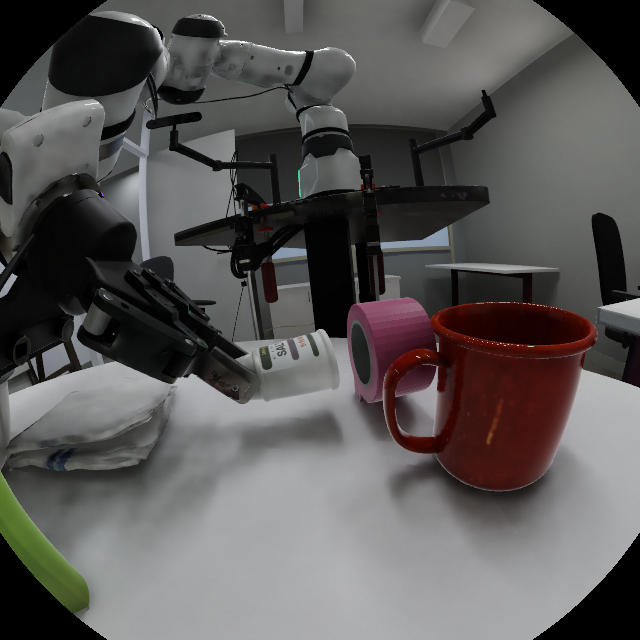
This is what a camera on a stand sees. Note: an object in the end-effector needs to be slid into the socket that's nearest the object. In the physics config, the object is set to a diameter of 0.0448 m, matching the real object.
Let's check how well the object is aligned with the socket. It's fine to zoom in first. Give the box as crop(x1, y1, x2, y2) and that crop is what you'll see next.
crop(220, 230, 430, 440)
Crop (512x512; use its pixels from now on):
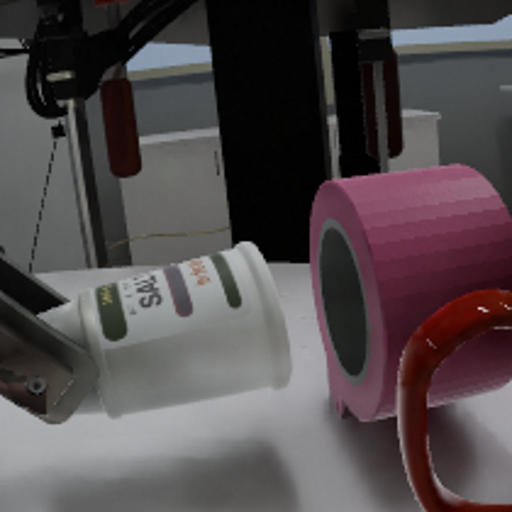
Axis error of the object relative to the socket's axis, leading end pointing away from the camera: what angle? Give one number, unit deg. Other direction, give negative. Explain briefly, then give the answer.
If it were straight, the object would be seen about 81° from end-on
It's seen about 79° from end-on
Its rear end leans 81 - 79 = 2° towards the camera, so its leading end points away from the camera
Final answer: +2
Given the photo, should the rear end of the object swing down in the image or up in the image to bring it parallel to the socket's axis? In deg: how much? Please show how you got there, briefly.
Leading end at (267, 314)
50 mm back along its center line: (100, 357)
If it were straight, that would be at (97, 339)
The difference has a component of 17.9 px down in the image
At about 3.48 px/mm, that's 17.9 / 3.48 = 5.1 mm
Its rear end leans asin(5.1 / 50) = 6° that way, so its leading end points up in the image
Final answer: up, 6°
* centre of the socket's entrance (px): (341, 302)
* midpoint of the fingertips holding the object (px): (78, 366)
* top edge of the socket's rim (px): (328, 228)
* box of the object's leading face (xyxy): [245, 240, 294, 387]
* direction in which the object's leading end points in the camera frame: [0.95, -0.23, 0.19]
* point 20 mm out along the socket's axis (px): (276, 313)
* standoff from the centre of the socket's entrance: 22.7 mm
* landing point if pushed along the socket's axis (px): (341, 302)
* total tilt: 6°
